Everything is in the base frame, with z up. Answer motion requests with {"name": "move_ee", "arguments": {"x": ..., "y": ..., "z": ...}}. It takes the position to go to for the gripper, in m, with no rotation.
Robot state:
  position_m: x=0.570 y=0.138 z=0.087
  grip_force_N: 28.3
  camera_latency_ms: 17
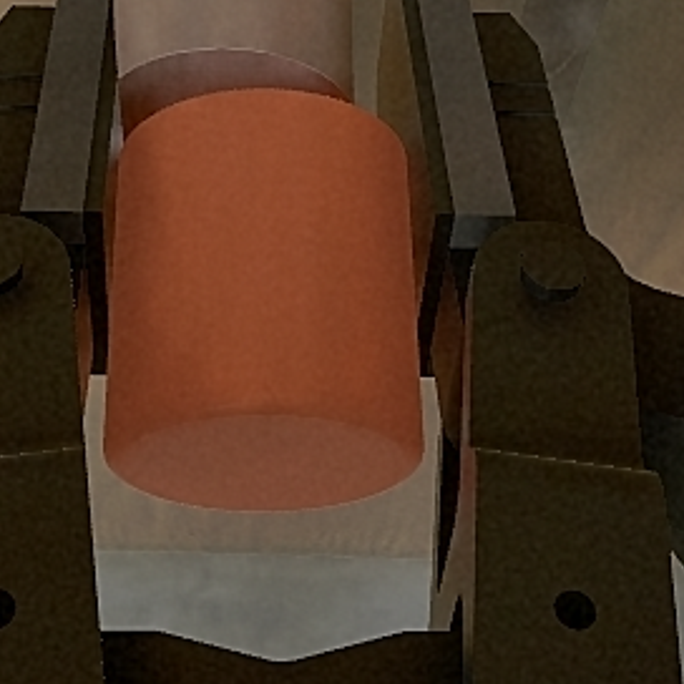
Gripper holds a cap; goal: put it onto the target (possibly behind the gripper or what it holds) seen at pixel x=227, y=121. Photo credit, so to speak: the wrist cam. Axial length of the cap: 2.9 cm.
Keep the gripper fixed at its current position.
{"name": "move_ee", "arguments": {"x": 0.570, "y": 0.138, "z": 0.087}}
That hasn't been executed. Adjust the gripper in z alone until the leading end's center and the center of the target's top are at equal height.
{"name": "move_ee", "arguments": {"x": 0.570, "y": 0.138, "z": 0.084}}
